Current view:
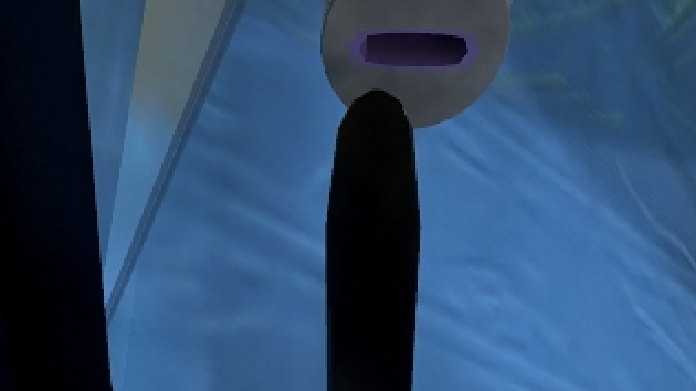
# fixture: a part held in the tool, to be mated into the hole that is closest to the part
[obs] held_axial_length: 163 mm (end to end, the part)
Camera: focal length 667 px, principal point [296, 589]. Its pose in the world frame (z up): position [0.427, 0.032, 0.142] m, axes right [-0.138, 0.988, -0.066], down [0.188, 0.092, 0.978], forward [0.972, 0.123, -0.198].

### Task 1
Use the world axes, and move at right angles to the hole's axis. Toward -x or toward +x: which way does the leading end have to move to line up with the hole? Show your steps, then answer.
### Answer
Move to the right ≈ 5.1 mm, along [-0.24, 0.97, 0.00]
Move further from the camera ≈ -0.4 mm, along [0.97, 0.24, 0.00]
x: 5.1 × -0.24 + -0.4 × 0.97 = -1.6 mm
=> -x
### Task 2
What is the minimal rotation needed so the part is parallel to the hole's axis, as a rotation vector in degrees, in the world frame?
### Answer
[2, -8, 0]
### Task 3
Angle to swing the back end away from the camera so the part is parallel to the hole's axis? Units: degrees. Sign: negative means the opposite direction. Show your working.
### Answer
If it were straight, the part would be seen about 42° from end-on
It's seen about 50° from end-on
Its back end leans 50 - 42 = 8° further from the camera, so its leading end points nearer to the camera
=> -8
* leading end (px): [377, 96]
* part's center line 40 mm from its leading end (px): [363, 360]
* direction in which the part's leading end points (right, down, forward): [0.06, -1.00, 0.05]
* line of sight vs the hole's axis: 40 degrees
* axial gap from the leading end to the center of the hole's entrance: 7.7 mm
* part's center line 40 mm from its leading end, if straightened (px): [364, 339]
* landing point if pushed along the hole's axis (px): [379, 54]
